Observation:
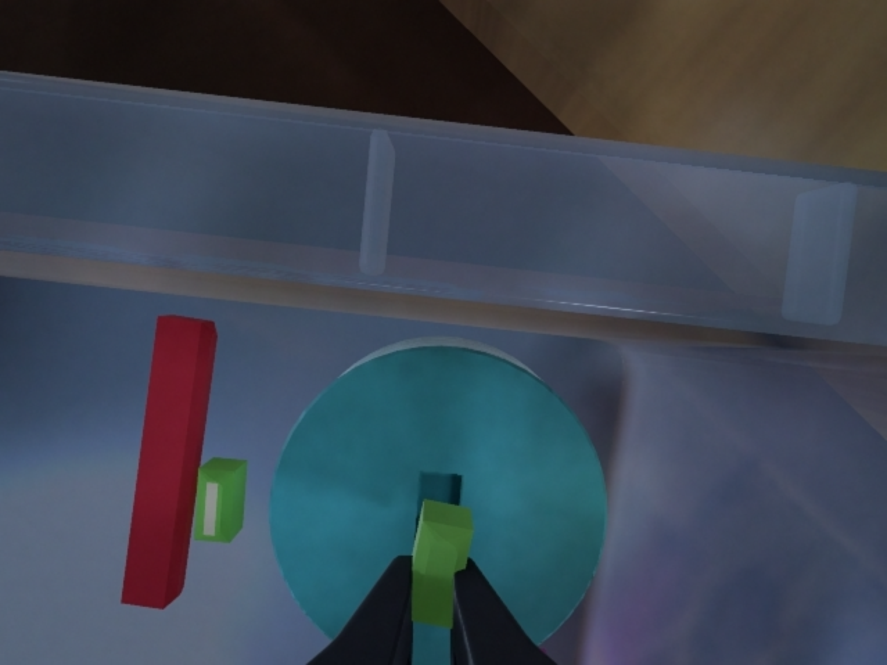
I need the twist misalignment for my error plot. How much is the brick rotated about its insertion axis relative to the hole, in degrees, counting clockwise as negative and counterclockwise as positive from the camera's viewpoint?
-7°
